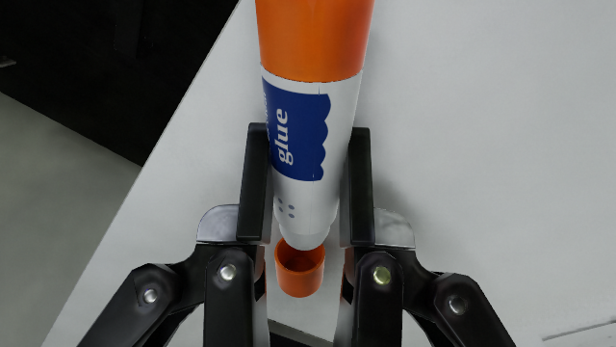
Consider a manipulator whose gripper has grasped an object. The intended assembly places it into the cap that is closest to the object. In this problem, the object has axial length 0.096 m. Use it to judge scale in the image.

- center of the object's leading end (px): (304, 230)
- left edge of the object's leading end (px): (282, 230)
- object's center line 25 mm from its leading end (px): (306, 196)
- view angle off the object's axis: 34°
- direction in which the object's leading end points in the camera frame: [-0.04, 0.72, 0.69]
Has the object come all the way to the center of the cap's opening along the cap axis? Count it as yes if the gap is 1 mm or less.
no
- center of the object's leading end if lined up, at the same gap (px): (299, 225)
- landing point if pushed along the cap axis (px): (304, 255)
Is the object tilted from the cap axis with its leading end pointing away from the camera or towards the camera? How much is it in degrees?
7° away
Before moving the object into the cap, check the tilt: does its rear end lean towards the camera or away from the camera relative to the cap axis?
towards
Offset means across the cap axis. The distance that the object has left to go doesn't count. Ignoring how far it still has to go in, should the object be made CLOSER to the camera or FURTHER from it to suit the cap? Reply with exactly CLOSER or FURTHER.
FURTHER
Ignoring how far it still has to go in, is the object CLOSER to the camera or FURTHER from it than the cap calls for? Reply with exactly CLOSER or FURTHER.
CLOSER
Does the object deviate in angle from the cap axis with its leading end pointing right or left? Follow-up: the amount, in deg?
1° left
